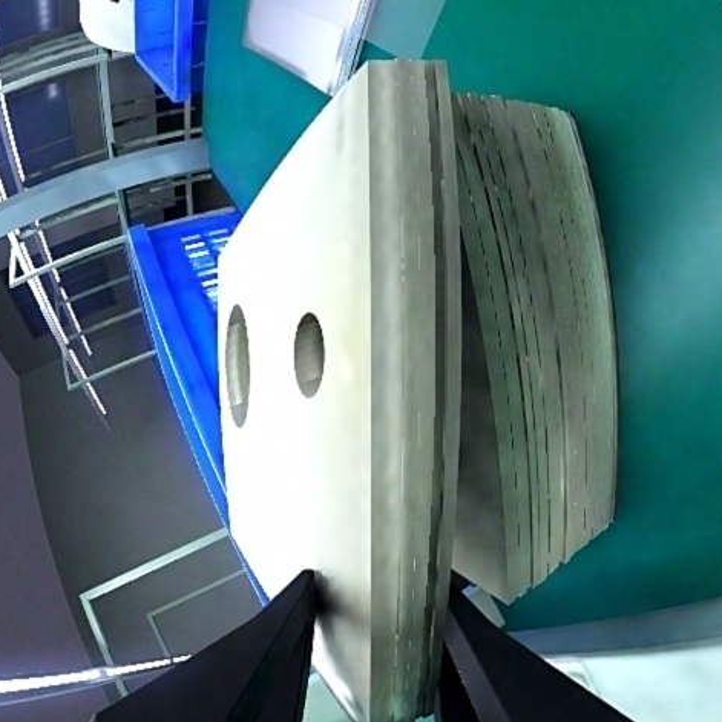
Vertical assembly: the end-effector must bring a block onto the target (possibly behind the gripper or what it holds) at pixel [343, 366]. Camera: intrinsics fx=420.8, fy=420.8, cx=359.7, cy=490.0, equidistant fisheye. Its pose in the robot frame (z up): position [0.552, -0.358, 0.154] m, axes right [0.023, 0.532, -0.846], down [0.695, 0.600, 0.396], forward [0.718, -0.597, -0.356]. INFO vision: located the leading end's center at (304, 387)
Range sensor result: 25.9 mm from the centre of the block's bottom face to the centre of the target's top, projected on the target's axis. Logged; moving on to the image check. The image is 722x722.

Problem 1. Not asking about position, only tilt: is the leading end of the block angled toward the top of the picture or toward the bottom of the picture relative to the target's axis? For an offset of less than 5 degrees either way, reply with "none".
Down
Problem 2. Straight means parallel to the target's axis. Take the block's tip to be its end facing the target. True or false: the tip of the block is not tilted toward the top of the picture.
True
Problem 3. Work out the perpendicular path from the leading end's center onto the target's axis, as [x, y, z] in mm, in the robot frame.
[6.8, -16.7, 0.0]
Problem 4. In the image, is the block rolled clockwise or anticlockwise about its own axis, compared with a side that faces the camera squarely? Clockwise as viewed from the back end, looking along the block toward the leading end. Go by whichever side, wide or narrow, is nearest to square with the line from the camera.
Clockwise
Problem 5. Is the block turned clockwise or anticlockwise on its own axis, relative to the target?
Anticlockwise
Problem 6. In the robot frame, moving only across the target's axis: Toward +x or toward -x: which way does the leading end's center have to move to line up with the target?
+x
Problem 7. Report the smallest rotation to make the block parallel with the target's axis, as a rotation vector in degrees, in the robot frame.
[-7, 14, 0]
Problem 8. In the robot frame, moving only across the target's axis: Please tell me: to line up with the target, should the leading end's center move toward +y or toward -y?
-y
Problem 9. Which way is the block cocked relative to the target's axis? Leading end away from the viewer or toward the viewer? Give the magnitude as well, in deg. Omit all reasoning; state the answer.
Away, 2 degrees
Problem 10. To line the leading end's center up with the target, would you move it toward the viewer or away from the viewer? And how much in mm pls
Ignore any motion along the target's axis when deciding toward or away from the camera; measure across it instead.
Away, 18 mm
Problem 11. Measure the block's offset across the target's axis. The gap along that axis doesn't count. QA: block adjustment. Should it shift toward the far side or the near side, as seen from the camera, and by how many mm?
Far side, 18 mm
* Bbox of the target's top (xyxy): [246, 88, 509, 606]
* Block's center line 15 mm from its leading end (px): (265, 389)
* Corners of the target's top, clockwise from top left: (246, 240), (422, 88), (509, 606), (315, 480)
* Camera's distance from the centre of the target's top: 18.4 cm
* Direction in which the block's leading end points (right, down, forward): [0.89, -0.13, 0.44]
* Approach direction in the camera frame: [0.85, -0.40, 0.36]
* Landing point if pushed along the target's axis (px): (363, 367)
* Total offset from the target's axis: 18 mm
